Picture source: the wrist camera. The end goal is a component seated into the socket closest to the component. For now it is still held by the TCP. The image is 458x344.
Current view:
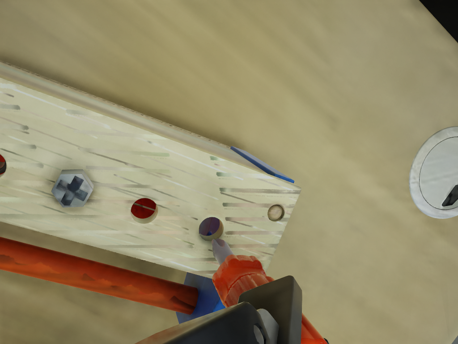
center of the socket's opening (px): (211, 229)
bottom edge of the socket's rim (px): (211, 241)
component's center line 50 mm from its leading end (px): (236, 274)
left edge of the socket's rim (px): (198, 230)
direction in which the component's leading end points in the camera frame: [-0.22, -0.16, 0.96]
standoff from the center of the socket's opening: 2.8 mm
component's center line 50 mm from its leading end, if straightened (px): (240, 280)
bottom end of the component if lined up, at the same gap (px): (212, 230)
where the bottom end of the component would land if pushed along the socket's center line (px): (214, 240)

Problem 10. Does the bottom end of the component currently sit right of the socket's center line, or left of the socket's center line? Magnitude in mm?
right, 1.9 mm

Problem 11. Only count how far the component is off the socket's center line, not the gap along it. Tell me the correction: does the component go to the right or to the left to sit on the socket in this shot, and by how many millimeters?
To the left, 1.9 millimeters

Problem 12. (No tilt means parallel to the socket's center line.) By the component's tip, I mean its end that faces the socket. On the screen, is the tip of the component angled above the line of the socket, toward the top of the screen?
No

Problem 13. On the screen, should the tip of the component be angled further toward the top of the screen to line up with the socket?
Yes

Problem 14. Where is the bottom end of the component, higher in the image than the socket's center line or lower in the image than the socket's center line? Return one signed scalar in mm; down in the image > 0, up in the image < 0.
+7.0

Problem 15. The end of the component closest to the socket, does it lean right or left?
It leans right.
